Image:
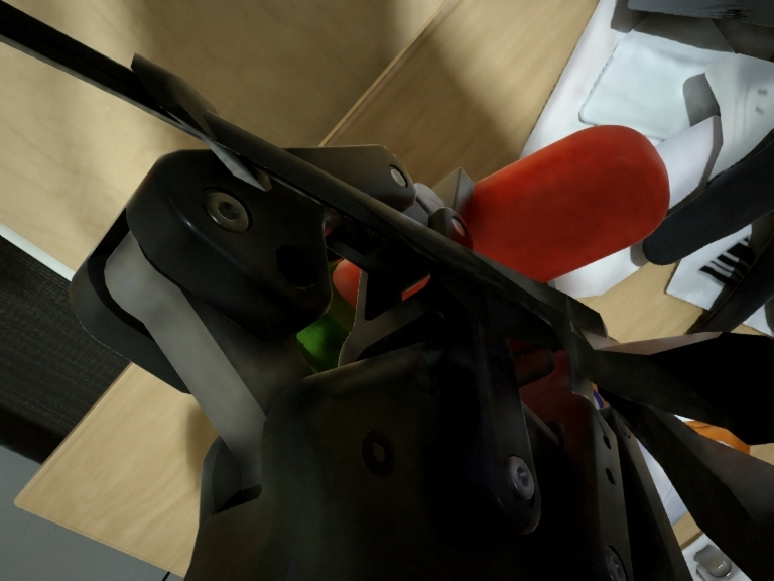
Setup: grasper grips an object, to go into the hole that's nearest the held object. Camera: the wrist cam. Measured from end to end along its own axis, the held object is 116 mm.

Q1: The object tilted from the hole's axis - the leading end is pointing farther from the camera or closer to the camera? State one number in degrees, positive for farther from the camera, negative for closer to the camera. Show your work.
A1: Leading end at (369, 300)
50 mm back along its center line: (457, 258)
If it were straight, that would be at (461, 255)
The difference has a component of 4.6 px closer to the camera
At about 1.45 px/mm, that's 4.6 / 1.45 = 3.2 mm
Its rear end leans asin(3.2 / 50) = 4° that way, so its leading end points farther from the camera
Answer: 4
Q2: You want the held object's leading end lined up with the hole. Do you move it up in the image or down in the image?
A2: down
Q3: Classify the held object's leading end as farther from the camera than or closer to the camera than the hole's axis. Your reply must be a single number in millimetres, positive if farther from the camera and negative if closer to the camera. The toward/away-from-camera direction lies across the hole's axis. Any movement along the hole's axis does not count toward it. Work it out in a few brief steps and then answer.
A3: Leading end at (369, 300), hole at (336, 353)
Gap along the axis ≈ 1.6 mm
Pushed straight in, it lands at (366, 301)
Its miss has a component of 48.9 px farther from the camera
Scale that way ≈ 1.79 px/mm
Offset = 48.9 / 1.79 = 27.3 mm
Answer: 27.3
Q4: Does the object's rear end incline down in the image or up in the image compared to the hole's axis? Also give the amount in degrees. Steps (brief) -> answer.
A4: Leading end at (369, 300)
50 mm back along its center line: (457, 258)
If it were straight, that would be at (461, 255)
The difference has a component of 2.2 px down in the image
At about 2.83 px/mm, that's 2.2 / 2.83 = 0.8 mm
Its rear end leans asin(0.8 / 50) = 1° that way, so its leading end points up in the image
Answer: down, 1 degree
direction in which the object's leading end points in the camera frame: [-0.65, 0.30, 0.70]
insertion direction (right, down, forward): [-0.68, 0.33, 0.65]
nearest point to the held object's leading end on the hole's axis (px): (338, 352)
